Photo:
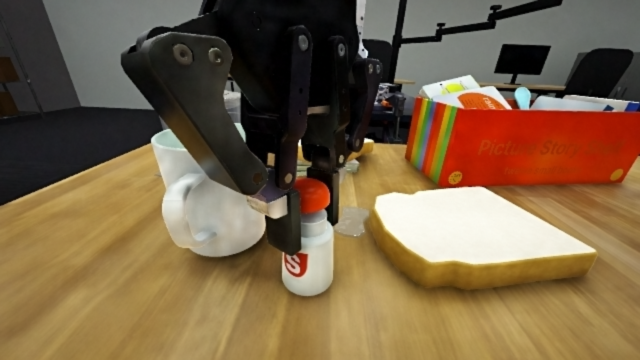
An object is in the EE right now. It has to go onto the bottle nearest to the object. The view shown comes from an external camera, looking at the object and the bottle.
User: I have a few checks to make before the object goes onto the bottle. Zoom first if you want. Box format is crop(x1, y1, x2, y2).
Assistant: crop(260, 160, 360, 260)
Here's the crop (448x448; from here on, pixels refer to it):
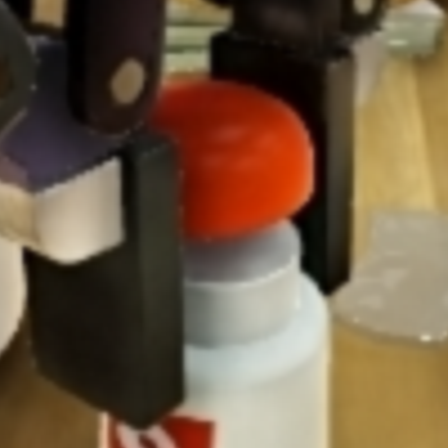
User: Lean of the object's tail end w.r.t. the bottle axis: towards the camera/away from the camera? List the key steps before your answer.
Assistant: If it were straight, the object would be seen about 60° from end-on
It's seen about 63° from end-on
Its tail end leans 63 - 60 = 3° away from the camera, so its bottom points towards the camera
Answer: away
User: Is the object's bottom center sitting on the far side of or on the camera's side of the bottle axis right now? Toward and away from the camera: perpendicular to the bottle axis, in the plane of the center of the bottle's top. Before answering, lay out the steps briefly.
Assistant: Bottom at (200, 183), bottle at (218, 236)
Gap along the axis ≈ 6.7 mm
Pushed straight on, it lands at (200, 227)
Its miss has a component of 9.0 px away from the camera
Scale that way ≈ 4.06 px/mm
Offset = 9.0 / 4.06 = 2.2 mm
Answer: far side
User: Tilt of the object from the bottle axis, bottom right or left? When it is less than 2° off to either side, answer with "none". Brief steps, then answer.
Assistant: Bottom at (200, 183)
10 mm back along its center line: (199, 114)
If it were straight, that would be at (201, 116)
The difference has a component of 1.9 px left
At about 7.81 px/mm, that's 1.9 / 7.81 = 0.2 mm
Its tail end leans asin(0.2 / 10) = 1° that way, so its bottom points right
Answer: none
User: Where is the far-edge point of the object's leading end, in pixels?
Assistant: (202, 136)
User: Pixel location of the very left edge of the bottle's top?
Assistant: (134, 235)
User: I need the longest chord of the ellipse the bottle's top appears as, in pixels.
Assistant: 167
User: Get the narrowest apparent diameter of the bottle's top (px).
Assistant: 91
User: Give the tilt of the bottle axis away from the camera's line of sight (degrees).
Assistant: 57
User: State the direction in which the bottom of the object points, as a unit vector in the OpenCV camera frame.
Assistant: [-0.01, 0.92, 0.38]
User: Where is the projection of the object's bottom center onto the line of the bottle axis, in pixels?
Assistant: (219, 192)
